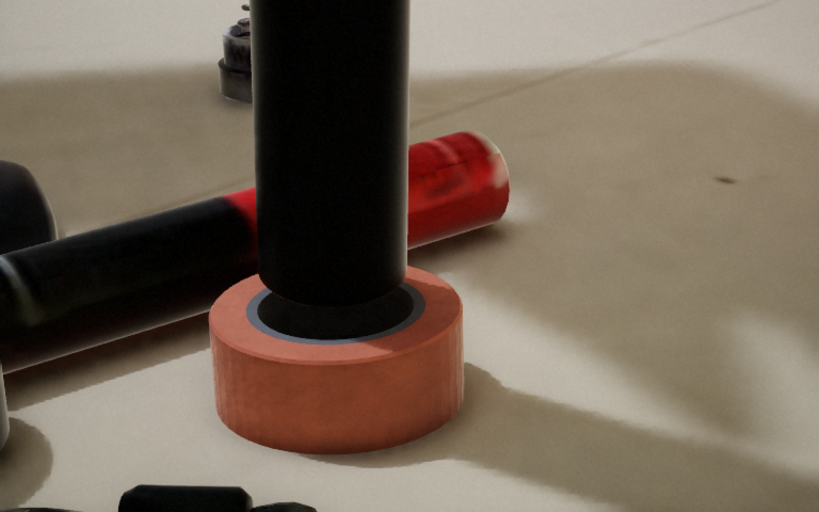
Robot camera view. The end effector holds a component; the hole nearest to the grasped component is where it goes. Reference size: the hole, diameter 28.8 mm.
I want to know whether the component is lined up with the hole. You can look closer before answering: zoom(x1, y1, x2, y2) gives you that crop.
zoom(170, 0, 630, 460)
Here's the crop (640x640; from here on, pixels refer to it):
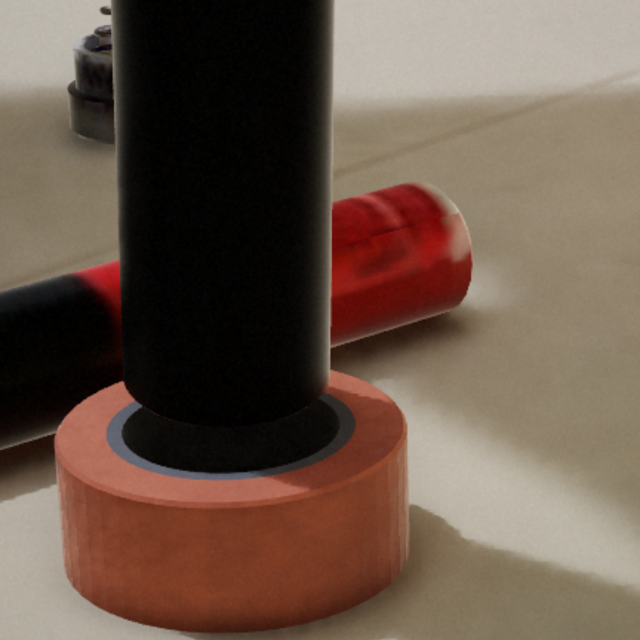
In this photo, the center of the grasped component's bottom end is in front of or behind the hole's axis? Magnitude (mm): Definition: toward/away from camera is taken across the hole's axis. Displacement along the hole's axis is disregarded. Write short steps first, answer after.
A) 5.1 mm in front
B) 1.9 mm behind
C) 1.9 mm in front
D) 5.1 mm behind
Lower end at [226, 377], hole at [230, 426]
Gap along the axis ≈ 4.9 mm
Pushed straight in, it lands at [228, 411]
Its miss has a component of 15.4 px away from the viewer
Scale that way ≈ 3.02 px/mm
Offset = 15.4 / 3.02 = 5.1 mm
Answer: D
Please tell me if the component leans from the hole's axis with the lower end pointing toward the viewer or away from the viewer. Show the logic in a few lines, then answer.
If it were straight, the component would be seen about 67° from end-on
It's seen about 61° from end-on
Its top leans 67 - 61 = 6° toward the viewer, so its lower end points away from the viewer
Answer: Away
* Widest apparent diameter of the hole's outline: 218 px
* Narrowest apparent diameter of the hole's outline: 88 px
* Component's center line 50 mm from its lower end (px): [223, 23]
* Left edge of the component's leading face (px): [123, 379]
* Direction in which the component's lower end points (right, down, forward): [-0.01, 0.88, 0.48]
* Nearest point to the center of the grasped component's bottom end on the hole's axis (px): [229, 392]
